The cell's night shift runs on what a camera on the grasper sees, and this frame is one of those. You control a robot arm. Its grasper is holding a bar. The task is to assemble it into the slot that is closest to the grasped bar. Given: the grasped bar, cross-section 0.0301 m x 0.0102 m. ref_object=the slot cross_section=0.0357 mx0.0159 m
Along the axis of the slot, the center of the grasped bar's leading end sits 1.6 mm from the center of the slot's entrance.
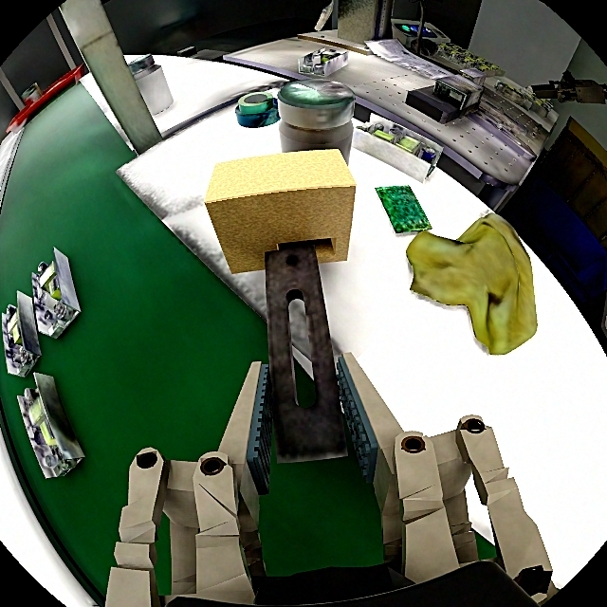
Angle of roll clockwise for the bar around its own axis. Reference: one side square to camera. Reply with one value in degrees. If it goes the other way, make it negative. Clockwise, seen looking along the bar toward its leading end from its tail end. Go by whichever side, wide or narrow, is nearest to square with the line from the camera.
-4
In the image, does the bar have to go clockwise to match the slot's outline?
Yes.
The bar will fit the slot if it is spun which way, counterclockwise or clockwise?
clockwise
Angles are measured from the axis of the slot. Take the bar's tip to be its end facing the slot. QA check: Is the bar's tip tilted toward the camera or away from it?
The tip is tilted 2° toward the camera.
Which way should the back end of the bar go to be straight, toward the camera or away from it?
Toward the camera, by 2°.
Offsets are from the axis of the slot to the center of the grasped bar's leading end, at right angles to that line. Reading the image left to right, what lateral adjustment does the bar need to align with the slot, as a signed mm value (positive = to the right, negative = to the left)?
+10 mm
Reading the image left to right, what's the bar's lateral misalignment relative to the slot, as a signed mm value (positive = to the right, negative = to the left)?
-10 mm
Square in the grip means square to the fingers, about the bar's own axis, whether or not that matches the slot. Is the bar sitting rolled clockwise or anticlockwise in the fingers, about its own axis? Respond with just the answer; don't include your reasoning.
Anticlockwise
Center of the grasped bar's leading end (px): x=290, y=253
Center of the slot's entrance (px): x=306, y=249
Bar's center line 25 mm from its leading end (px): x=294, y=287
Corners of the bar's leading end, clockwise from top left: x=264, y=252, x=314, y=244, x=315, y=255, x=268, y=262
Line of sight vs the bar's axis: 49 deg
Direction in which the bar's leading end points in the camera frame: [-0.10, -0.86, 0.50]
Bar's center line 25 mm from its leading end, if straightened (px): x=294, y=286
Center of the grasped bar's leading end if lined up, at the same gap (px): x=307, y=251
